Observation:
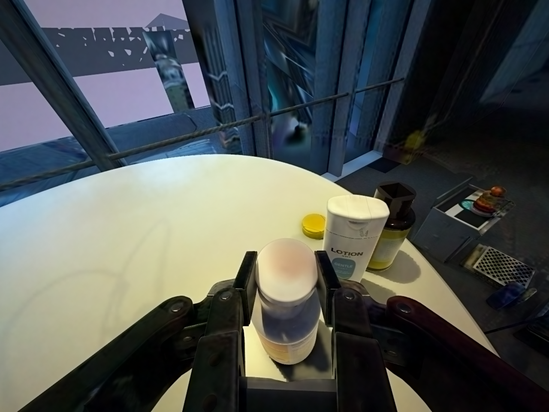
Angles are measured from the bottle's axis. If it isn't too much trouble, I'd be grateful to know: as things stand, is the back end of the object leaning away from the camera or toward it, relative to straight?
Toward
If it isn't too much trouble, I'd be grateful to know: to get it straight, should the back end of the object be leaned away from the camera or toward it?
Away
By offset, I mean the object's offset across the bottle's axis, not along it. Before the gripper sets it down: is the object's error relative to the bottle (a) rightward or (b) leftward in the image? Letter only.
a
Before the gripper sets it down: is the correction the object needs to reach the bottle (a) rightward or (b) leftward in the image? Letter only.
b
